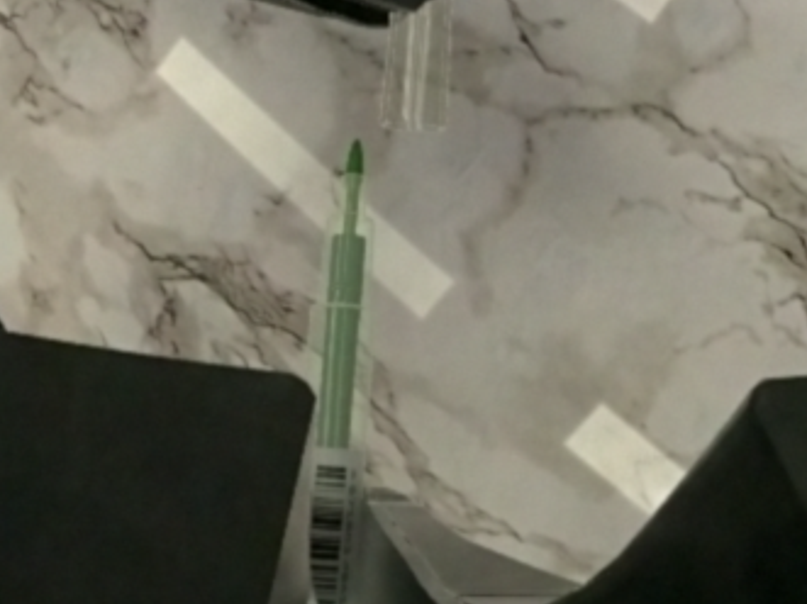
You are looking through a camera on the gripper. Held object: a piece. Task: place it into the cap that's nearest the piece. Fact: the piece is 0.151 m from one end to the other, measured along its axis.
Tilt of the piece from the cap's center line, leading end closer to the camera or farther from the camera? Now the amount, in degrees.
farther, 10°

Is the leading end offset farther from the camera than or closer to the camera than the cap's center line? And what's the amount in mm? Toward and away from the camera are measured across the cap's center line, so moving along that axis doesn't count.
Hard to tell from this view: somewhere between 4 mm closer and 8 mm farther. I'd look again from closer, or from another side.
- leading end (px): [357, 138]
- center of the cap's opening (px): [412, 126]
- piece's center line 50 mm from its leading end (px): [331, 459]
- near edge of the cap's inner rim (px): [413, 122]
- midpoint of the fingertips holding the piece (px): [336, 454]
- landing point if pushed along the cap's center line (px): [358, 122]
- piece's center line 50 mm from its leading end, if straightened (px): [328, 453]
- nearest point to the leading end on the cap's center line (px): [411, 142]
